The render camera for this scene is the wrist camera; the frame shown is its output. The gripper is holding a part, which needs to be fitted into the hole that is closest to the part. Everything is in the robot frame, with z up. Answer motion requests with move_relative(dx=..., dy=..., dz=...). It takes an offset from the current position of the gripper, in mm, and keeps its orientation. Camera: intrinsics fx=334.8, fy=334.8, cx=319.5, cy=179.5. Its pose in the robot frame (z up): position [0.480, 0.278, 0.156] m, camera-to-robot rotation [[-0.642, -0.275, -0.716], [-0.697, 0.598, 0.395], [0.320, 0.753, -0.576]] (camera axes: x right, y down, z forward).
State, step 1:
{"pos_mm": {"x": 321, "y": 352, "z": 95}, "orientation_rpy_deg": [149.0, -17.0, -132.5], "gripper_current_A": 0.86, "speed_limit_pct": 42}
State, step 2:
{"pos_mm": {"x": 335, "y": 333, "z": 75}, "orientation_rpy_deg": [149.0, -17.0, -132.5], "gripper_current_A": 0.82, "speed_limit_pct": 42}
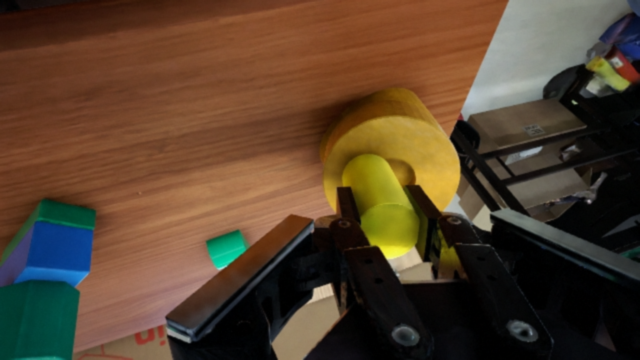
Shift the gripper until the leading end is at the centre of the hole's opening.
move_relative(dx=-13, dy=-7, dz=5)
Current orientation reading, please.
[149.0, -17.0, -132.5]
